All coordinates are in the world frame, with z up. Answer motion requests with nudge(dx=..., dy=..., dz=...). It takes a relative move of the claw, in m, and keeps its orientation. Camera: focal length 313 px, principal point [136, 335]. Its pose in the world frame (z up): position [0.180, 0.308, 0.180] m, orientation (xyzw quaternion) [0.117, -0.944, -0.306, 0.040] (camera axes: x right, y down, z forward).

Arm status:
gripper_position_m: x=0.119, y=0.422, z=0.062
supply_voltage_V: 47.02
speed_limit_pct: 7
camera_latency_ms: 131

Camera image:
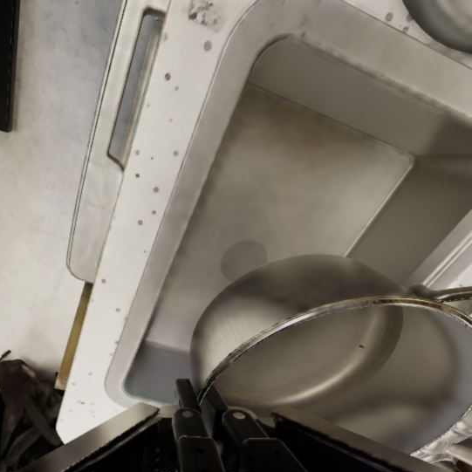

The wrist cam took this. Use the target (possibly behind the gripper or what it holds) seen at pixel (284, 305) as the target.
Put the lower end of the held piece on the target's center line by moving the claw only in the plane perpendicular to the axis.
nudge(dx=-0.001, dy=-0.014, dz=0.000)
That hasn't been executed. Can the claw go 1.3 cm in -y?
nudge(dx=0.000, dy=-0.013, dz=0.000)
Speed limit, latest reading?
7%
